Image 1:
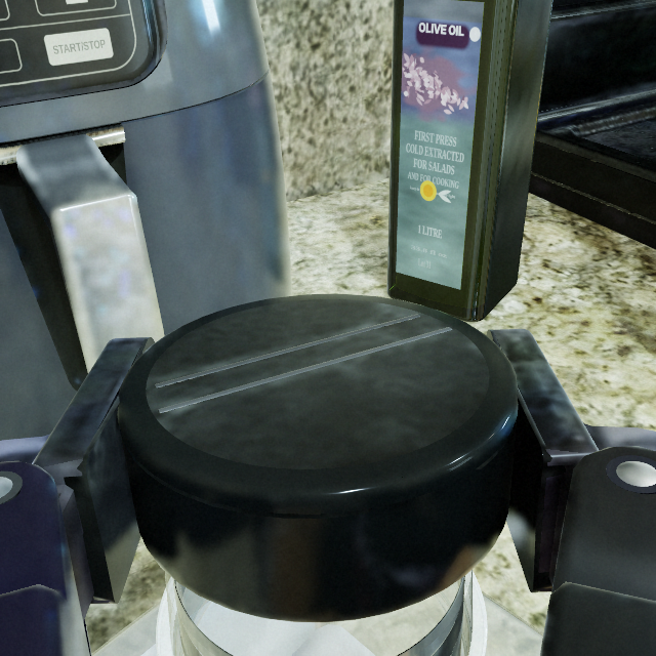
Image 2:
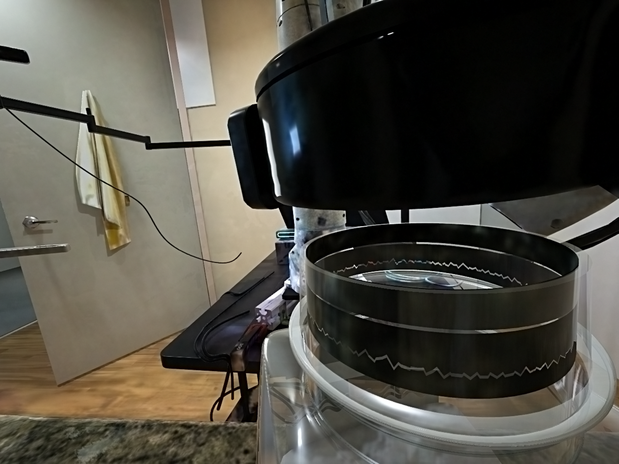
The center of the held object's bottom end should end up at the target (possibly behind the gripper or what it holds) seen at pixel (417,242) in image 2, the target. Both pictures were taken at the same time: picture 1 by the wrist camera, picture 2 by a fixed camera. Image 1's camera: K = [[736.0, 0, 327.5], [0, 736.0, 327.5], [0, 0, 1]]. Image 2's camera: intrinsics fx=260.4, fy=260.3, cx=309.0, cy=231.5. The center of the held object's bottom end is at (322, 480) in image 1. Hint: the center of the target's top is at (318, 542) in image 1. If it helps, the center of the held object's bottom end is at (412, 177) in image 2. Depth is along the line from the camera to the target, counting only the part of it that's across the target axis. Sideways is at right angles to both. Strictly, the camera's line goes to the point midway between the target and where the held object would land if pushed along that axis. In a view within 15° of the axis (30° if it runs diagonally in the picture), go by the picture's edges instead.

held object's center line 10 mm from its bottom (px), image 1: (320, 424)
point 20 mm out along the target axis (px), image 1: (314, 446)
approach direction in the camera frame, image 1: [0.02, 0.85, 0.53]
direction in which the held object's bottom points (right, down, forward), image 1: [0.03, 0.90, 0.44]
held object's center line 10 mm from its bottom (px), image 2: (410, 123)
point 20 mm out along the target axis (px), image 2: (417, 140)
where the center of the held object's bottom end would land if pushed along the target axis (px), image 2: (412, 242)
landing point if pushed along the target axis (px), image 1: (324, 541)
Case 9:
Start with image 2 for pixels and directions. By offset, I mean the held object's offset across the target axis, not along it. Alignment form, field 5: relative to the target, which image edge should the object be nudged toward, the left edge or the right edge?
Right edge
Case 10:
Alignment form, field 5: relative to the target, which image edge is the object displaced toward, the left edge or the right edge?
Left edge
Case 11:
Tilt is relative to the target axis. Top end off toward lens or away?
toward
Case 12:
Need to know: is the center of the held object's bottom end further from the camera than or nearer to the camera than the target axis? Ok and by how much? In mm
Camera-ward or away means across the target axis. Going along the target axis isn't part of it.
further, 0.1 mm
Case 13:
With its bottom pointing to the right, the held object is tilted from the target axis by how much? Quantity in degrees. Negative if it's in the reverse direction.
1
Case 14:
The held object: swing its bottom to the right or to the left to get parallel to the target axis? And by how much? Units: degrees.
left, 1°
